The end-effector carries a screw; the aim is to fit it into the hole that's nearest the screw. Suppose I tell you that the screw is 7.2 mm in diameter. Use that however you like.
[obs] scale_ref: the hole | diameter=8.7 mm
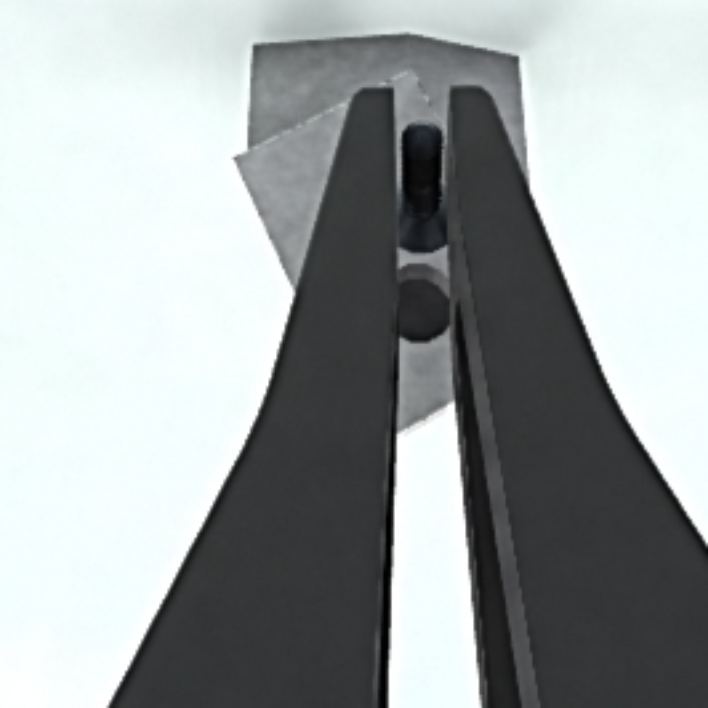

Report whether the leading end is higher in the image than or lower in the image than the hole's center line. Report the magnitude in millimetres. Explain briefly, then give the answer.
Leading end at (420, 216), hole at (418, 302)
Gap along the axis ≈ 34.3 mm
Pushed straight in, it lands at (415, 274)
Its miss has a component of 27.7 px up in the image
Scale that way ≈ 9.2 px/mm
Offset = 27.7 / 9.2 = 3.0 mm
Final answer: Higher, 3.0 mm

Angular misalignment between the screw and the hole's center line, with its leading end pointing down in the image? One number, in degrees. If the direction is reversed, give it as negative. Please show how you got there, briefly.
Leading end at (420, 216)
10 mm back along its center line: (421, 171)
If it were straight, that would be at (422, 193)
The difference has a component of 22.5 px up in the image
At about 11.78 px/mm, that's 22.5 / 11.78 = 1.9 mm
Its back end leans asin(1.9 / 10) = 11° that way, so its leading end points down in the image
Final answer: +11

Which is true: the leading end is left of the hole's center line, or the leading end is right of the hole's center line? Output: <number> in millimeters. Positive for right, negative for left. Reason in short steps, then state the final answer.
Leading end at (420, 216), hole at (418, 302)
Gap along the axis ≈ 34.3 mm
Pushed straight in, it lands at (415, 274)
Its miss has a component of 3.3 px left
Scale that way ≈ 8.79 px/mm
Offset = 3.3 / 8.79 = 0.4 mm
Final answer: -0.4

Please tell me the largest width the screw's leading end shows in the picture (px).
78 px

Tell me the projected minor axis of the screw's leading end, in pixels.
74 px

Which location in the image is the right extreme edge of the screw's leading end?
(459, 216)
